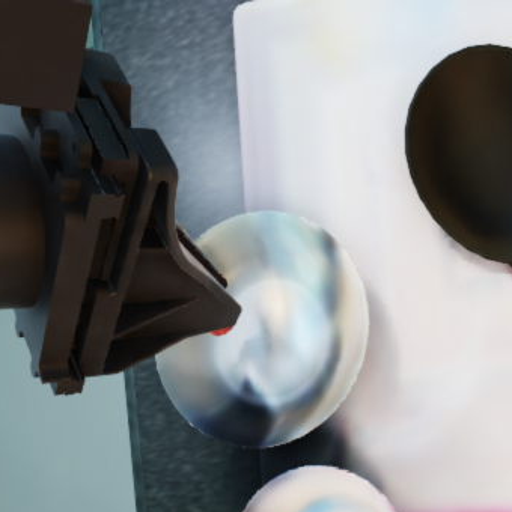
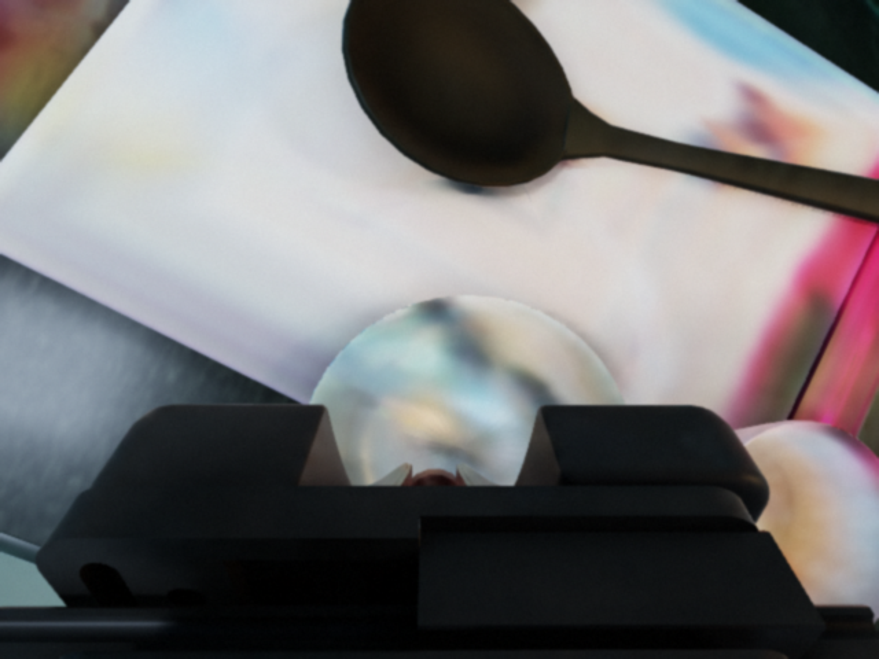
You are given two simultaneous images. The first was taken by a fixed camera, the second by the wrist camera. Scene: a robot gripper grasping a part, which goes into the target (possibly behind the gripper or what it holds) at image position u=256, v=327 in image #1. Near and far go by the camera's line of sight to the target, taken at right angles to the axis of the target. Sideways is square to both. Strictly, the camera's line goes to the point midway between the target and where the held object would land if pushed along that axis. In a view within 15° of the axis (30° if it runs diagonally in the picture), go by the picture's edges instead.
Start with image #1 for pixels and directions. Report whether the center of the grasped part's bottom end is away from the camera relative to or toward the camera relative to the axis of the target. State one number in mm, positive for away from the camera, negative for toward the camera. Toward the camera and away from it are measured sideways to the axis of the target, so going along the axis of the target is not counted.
19

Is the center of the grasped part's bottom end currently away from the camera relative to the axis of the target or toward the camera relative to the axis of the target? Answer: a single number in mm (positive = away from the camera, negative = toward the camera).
19
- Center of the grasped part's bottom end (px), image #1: (219, 315)
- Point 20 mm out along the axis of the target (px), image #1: (239, 316)
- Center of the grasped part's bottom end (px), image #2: (433, 500)
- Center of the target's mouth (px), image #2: (476, 459)
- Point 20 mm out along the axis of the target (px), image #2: (491, 473)
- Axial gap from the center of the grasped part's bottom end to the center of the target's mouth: 3 mm
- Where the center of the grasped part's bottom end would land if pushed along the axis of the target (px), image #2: (432, 497)
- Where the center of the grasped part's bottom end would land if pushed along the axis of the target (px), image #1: (222, 317)
